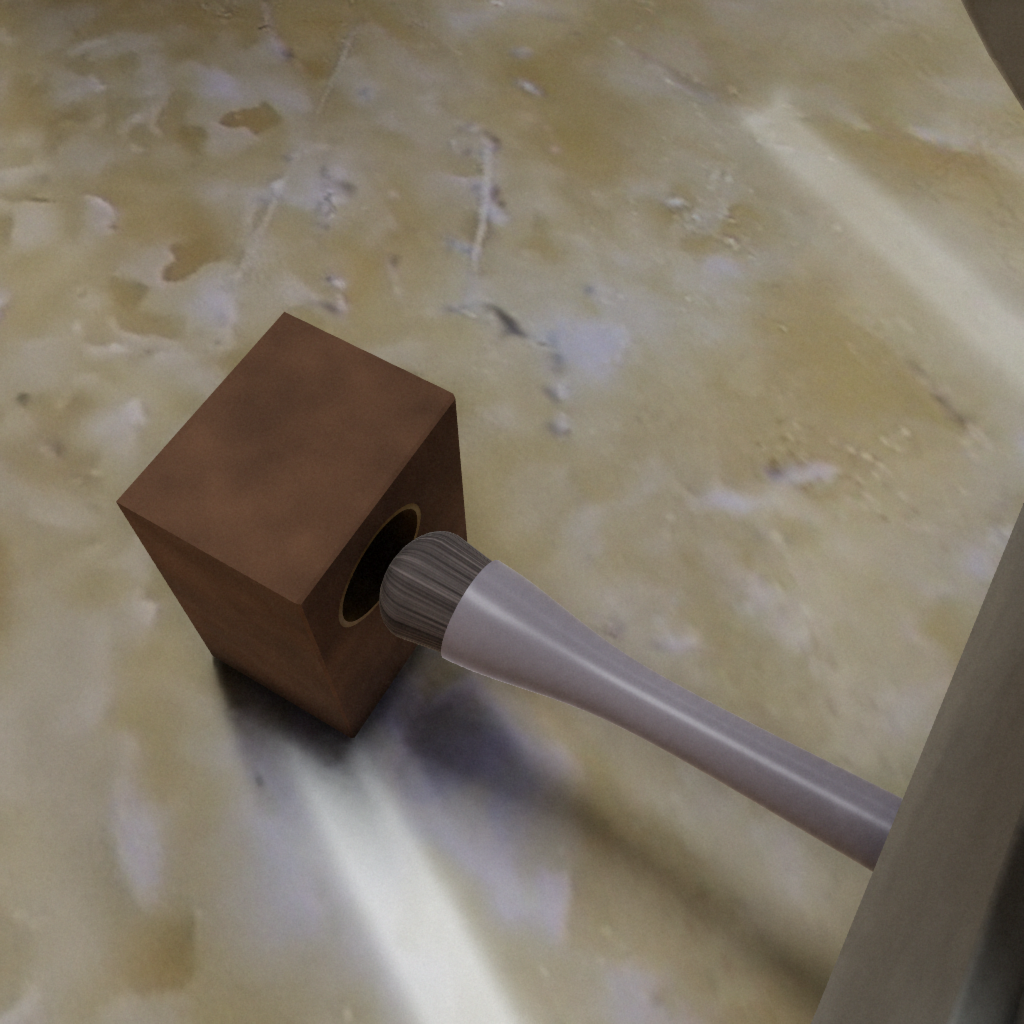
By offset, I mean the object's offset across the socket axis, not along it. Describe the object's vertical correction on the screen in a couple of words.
Move it down

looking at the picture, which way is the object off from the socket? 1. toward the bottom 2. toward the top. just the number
2

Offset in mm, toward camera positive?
2 mm

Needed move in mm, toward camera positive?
-2 mm
